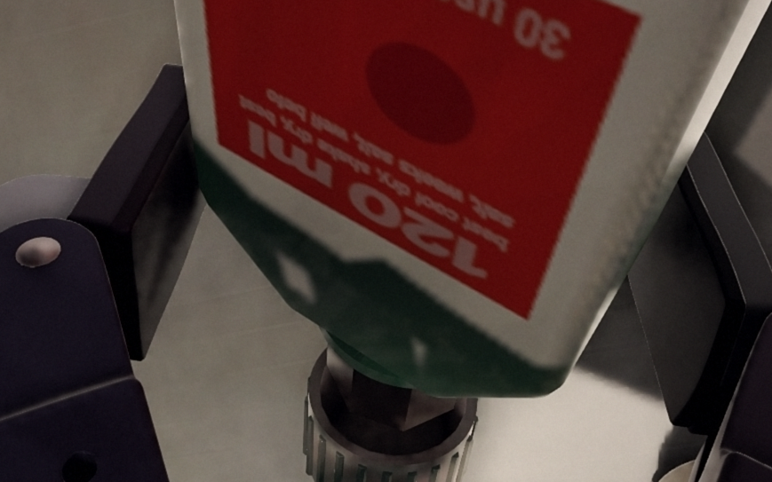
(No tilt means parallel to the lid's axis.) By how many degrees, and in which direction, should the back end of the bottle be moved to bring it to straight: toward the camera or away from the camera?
10°, away from the camera
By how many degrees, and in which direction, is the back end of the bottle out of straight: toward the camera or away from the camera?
10°, toward the camera
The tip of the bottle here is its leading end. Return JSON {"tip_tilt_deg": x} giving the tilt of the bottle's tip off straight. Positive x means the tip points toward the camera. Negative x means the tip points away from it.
{"tip_tilt_deg": -10}
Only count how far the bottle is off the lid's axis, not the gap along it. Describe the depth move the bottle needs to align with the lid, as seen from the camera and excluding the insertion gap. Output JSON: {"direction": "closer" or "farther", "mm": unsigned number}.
{"direction": "closer", "mm": 1.6}
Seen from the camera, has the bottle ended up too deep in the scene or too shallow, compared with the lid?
Too deep
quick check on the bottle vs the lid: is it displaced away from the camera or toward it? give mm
away from the camera, 1.6 mm
